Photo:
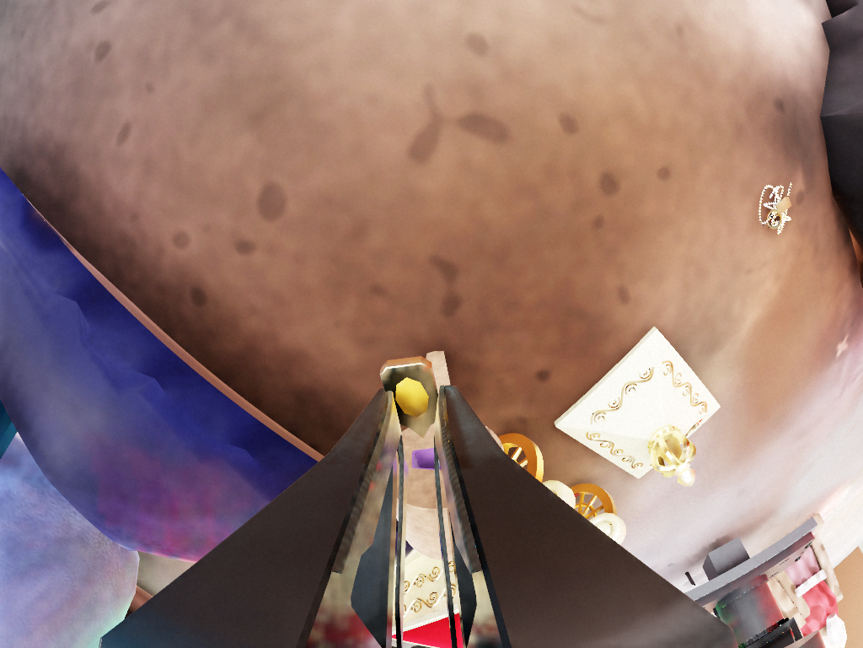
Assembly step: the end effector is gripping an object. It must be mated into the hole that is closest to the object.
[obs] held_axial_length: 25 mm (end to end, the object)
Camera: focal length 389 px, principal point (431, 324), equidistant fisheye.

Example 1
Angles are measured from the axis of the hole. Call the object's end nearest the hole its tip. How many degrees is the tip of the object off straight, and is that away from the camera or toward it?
3°, away from the camera
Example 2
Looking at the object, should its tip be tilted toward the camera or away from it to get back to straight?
toward
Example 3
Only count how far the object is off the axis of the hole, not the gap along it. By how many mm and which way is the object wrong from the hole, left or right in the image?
3.5 mm left
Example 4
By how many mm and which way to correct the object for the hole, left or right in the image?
3.5 mm right
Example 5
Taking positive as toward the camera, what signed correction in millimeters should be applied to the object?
-12.3 mm
